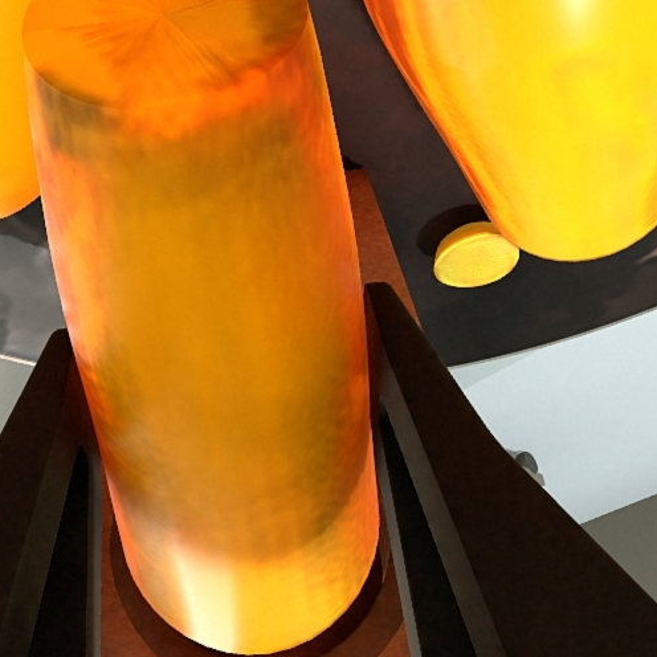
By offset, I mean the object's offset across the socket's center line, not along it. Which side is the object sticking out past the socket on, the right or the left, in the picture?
left

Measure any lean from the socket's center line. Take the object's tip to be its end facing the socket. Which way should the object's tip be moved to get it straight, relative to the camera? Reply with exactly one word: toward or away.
away
